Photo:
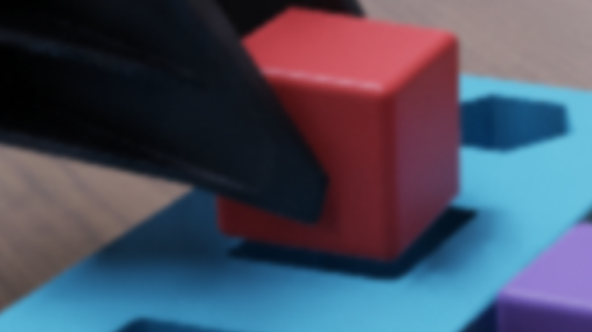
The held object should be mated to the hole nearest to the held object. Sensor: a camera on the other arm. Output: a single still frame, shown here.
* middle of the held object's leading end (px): (343, 216)
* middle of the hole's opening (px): (355, 232)
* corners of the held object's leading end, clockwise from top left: (215, 238), (297, 171), (463, 196), (393, 266)
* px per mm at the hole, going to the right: 4.6
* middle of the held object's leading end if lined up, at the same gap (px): (354, 217)
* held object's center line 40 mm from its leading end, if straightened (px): (326, 50)
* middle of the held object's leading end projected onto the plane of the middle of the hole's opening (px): (345, 231)
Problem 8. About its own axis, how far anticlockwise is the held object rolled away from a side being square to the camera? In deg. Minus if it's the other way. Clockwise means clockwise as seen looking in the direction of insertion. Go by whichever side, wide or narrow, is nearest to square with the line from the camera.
-25
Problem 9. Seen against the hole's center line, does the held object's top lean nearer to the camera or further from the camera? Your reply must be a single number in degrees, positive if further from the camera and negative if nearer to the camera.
-1
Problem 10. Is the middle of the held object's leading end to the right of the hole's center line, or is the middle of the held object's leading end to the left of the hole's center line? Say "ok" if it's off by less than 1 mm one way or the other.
left
